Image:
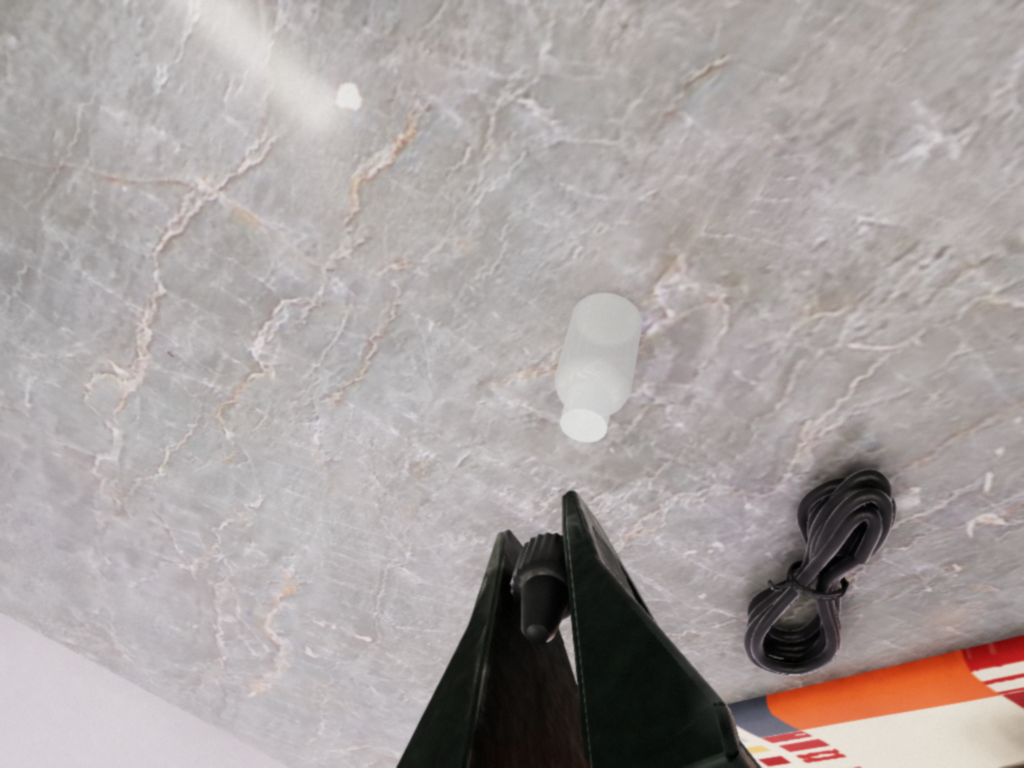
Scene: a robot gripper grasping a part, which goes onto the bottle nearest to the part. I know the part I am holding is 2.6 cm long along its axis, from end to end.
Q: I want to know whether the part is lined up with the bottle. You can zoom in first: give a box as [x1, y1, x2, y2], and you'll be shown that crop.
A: [310, 328, 750, 768]
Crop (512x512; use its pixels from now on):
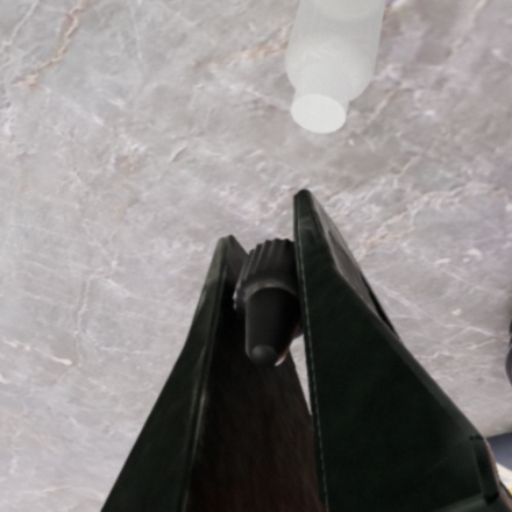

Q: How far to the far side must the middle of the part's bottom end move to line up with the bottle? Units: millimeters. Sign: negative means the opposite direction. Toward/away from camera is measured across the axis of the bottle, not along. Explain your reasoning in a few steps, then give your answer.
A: Leading end at (282, 273), bottle at (318, 113)
Gap along the axis ≈ 35.0 mm
Pushed straight on, it lands at (312, 138)
Its miss has a component of 25.6 px to the far side
Scale that way ≈ 3.18 px/mm
Offset = 25.6 / 3.18 = 8.1 mm
Answer: -8.1

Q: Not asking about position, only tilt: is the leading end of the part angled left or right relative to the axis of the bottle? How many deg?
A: 0°

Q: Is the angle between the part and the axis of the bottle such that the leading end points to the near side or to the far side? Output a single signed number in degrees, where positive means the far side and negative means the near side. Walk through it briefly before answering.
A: If it were straight, the part would be seen about 57° from end-on
It's seen about 32° from end-on
Its tail end leans 57 - 32 = 25° to the near side, so its leading end points to the far side
Answer: 25
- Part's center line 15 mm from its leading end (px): (272, 319)
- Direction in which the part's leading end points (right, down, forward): [0.17, -0.30, 0.94]
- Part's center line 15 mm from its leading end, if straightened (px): (266, 344)
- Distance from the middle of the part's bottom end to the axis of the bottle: 8.1 mm
